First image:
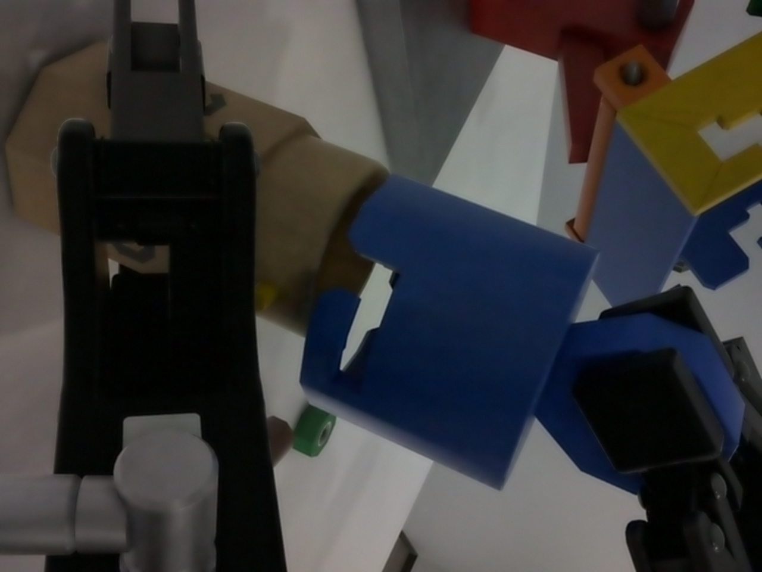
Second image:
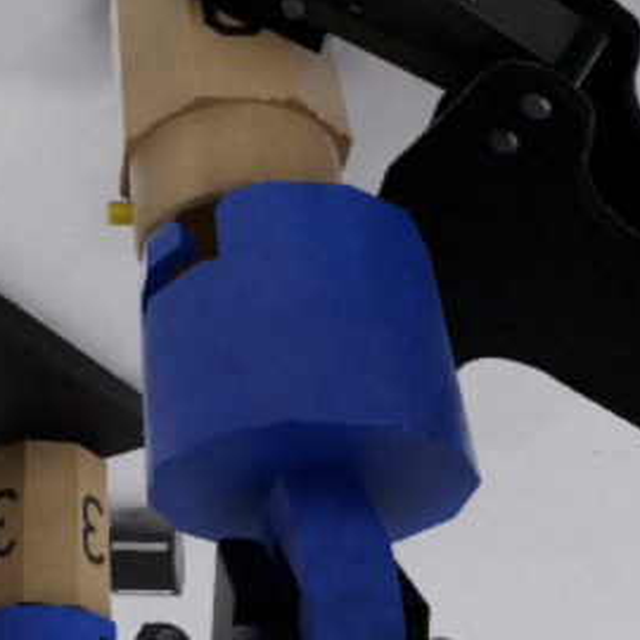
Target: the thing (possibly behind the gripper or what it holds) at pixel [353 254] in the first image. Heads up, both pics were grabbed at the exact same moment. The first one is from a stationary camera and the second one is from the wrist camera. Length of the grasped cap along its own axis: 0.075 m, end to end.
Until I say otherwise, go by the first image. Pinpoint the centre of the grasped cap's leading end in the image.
[359, 289]
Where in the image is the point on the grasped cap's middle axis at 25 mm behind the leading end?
[474, 336]
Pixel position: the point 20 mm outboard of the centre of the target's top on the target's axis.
[442, 291]
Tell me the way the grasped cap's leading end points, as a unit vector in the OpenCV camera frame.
[-0.90, -0.37, 0.24]
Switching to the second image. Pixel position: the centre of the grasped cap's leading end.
[279, 263]
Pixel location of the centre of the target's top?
[243, 251]
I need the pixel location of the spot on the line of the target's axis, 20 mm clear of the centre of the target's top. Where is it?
[255, 351]
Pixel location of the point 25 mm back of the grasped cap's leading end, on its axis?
[297, 396]
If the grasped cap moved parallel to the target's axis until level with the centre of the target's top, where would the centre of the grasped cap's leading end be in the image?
[276, 241]
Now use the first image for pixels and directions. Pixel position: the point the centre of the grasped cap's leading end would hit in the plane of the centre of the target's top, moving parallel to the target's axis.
[339, 280]
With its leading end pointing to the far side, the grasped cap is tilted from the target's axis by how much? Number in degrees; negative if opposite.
-1
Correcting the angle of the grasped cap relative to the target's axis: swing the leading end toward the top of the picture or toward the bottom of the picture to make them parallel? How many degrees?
1° up
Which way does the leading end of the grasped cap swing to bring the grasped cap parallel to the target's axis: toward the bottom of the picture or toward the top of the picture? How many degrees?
1° up
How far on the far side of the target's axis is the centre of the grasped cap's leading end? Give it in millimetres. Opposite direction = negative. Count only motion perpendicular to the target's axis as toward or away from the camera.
-2.2
